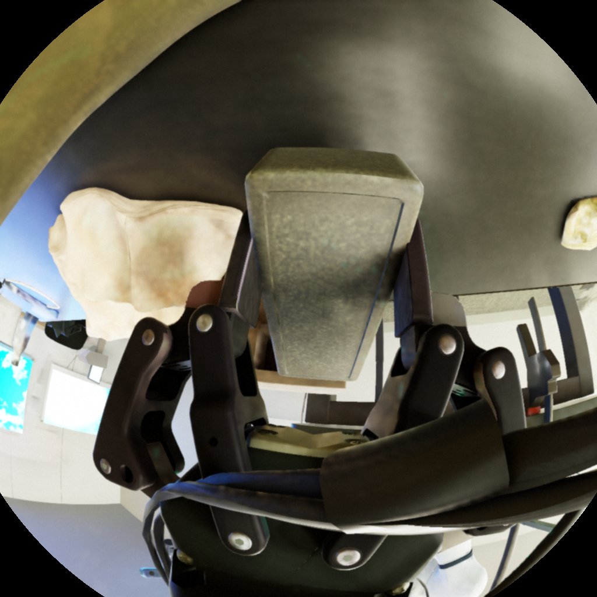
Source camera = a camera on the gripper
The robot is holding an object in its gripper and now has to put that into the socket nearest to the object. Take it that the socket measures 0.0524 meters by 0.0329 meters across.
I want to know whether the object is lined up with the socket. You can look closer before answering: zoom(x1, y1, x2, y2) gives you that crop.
zoom(80, 70, 440, 430)
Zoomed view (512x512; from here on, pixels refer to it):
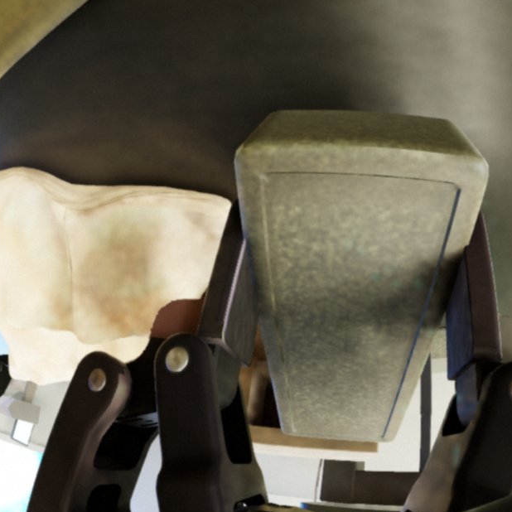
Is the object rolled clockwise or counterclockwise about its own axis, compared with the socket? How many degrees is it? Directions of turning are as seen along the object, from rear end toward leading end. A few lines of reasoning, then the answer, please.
Across its leading end, its midline runs from (288, 406) to (389, 414)
Matched to the socket, that would run from (287, 407) to (389, 413)
So it's rolled about 1° clockwise
So: Clockwise, 1°
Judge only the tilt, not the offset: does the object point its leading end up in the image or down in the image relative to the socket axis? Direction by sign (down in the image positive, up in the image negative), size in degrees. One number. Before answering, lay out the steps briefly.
Leading end at (338, 411)
50 mm back along its center line: (345, 341)
If it were straight, that would be at (341, 378)
The difference has a component of 38.2 px up in the image
At about 2.82 px/mm, that's 38.2 / 2.82 = 13.5 mm
Its rear end leans asin(13.5 / 50) = 16° that way, so its leading end points down in the image
So: 16
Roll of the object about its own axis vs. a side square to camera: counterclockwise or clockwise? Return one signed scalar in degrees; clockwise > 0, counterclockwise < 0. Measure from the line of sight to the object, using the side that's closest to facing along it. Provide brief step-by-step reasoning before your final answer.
Across its leading end, its midline runs from (288, 406) to (389, 414)
Square to the camera, that would run from (288, 405) to (389, 415)
So it's rolled about 1° counterclockwise
So: -1
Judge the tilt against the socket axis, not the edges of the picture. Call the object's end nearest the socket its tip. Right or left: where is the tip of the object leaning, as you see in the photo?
left
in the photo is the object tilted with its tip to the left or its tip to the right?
left
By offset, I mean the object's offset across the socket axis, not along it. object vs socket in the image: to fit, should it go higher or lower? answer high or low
high
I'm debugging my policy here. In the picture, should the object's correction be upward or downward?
Upward
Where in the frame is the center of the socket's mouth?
(302, 396)
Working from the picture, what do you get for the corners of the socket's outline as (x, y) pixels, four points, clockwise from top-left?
(254, 360), (359, 366), (356, 433), (244, 424)
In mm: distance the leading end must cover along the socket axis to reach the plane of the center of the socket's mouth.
3.3 mm
